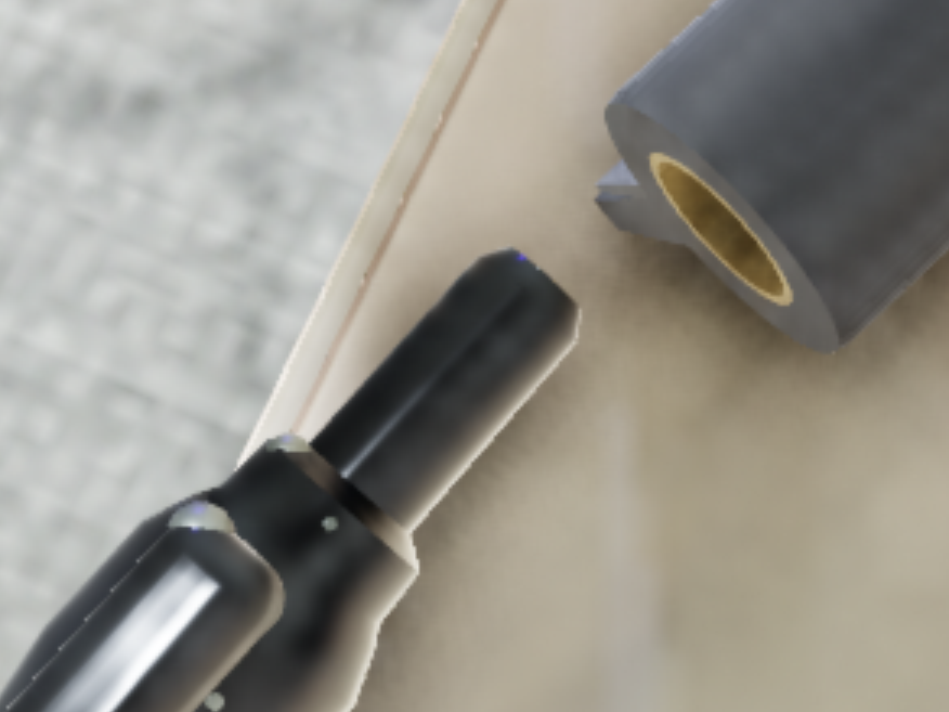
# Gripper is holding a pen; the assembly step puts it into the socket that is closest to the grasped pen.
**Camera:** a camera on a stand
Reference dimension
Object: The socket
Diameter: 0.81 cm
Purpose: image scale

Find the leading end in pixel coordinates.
(548, 275)
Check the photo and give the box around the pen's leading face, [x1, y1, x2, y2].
[499, 231, 597, 318]
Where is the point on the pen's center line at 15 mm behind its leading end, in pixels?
(329, 522)
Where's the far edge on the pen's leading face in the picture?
(545, 278)
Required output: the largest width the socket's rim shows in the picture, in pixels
180
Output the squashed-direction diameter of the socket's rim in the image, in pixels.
39
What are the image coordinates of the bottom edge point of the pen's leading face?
(597, 318)
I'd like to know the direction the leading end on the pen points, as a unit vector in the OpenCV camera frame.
[0.66, -0.75, 0.05]
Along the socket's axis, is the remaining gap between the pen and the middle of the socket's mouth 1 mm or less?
No
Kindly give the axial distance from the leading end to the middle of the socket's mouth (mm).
6.8
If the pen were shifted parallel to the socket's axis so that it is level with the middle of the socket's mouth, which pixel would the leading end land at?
(655, 175)
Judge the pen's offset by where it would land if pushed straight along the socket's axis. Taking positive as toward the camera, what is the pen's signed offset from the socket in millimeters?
-2.3 mm
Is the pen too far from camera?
Yes
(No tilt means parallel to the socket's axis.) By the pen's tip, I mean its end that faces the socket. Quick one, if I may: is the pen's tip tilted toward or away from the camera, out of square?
Toward
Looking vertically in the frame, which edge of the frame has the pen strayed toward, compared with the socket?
The top edge
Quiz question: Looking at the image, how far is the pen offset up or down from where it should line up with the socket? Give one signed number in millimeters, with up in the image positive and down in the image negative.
+3.8 mm
